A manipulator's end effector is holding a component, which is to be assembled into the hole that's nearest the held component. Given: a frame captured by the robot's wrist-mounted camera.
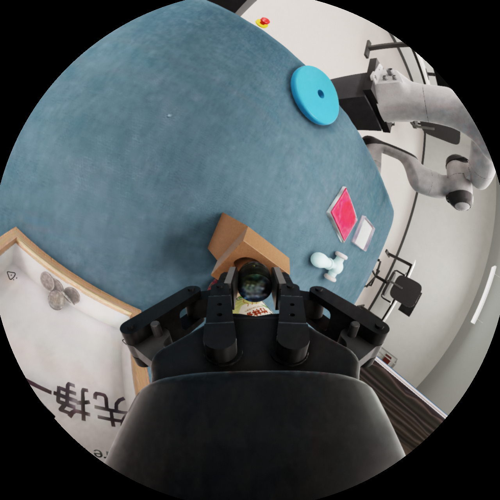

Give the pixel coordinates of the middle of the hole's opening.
(248, 271)
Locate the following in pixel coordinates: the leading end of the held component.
(254, 275)
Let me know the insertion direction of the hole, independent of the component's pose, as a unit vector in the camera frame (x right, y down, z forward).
[0.15, -0.57, 0.81]
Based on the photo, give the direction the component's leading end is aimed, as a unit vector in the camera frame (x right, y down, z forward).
[-0.01, -0.42, 0.91]
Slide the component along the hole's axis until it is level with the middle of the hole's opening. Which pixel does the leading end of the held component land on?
(255, 270)
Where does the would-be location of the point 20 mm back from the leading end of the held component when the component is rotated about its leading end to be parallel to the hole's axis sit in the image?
(251, 291)
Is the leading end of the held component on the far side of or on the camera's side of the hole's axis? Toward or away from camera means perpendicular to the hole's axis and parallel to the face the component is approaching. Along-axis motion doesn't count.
camera's side
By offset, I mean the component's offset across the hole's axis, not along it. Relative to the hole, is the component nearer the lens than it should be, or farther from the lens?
Nearer
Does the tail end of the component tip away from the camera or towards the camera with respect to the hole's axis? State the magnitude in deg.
towards, 12 deg
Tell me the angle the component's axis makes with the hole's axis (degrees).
14 deg
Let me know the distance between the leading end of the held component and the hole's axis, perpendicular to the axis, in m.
0.0072 m
